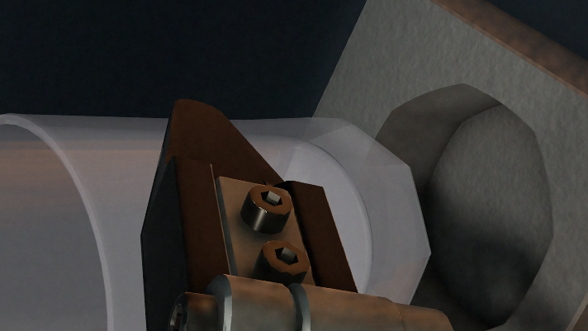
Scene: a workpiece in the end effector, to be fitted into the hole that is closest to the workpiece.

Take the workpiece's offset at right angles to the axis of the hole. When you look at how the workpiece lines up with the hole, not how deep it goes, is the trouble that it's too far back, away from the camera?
Yes
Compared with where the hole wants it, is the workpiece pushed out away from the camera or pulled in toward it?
Pushed out
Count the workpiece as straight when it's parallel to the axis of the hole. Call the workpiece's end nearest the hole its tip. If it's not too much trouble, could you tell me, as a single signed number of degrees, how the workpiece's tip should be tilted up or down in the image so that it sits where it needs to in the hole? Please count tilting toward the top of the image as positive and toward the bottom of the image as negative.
-9°
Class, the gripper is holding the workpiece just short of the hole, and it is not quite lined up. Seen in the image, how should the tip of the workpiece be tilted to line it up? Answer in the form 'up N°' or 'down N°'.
down 9°
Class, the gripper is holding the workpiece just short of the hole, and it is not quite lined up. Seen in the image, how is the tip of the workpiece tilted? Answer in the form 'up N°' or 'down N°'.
up 9°
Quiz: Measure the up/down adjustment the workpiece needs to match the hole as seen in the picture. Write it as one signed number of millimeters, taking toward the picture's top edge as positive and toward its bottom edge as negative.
+4.6 mm
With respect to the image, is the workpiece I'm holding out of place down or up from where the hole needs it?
down
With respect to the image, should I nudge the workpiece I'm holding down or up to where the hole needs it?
up
